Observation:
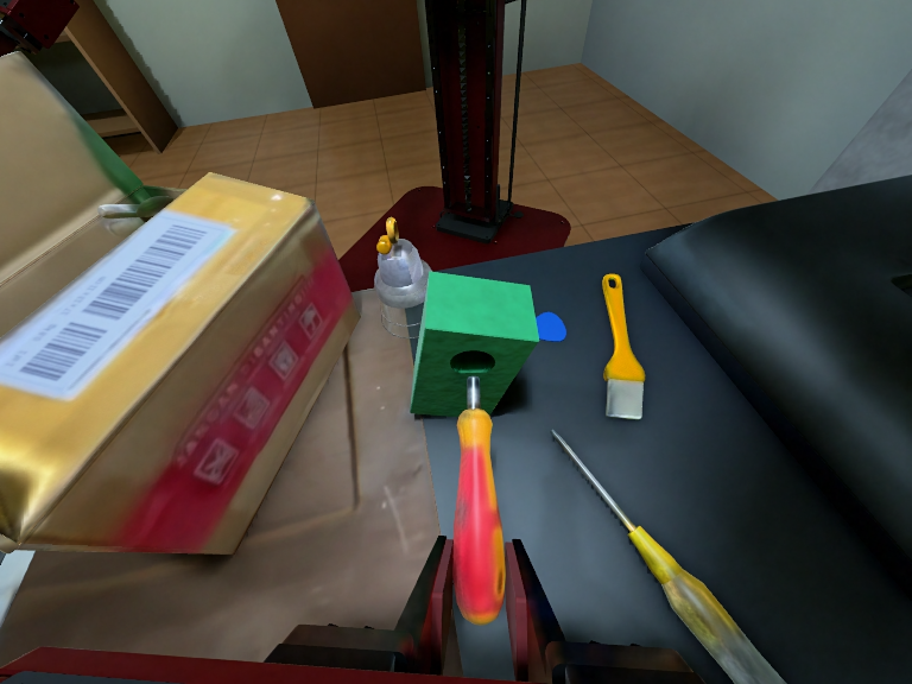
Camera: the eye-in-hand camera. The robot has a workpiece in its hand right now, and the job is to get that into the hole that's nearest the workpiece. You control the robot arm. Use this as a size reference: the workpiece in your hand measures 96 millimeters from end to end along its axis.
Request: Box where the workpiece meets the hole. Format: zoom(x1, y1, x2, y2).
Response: zoom(360, 290, 570, 500)
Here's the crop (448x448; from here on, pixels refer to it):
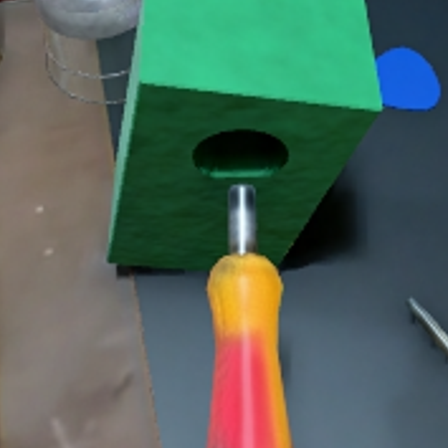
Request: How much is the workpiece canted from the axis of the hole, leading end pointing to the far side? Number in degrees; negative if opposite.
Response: -13
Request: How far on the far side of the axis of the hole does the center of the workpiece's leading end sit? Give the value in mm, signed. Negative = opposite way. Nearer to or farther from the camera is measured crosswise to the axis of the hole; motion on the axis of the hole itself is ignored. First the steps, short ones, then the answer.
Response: Leading end at [241, 187], hole at [240, 157]
Gap along the axis ≈ 6.9 mm
Pushed straight in, it lands at [240, 161]
Its miss has a component of 4.9 px to the far side
Scale that way ≈ 2.25 px/mm
Offset = 4.9 / 2.25 = 2.2 mm
Final answer: 2.2
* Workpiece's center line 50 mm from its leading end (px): [248, 425]
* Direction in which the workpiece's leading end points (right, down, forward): [-0.01, -0.92, 0.39]
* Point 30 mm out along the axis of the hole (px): [243, 279]
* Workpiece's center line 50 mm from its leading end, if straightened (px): [247, 419]
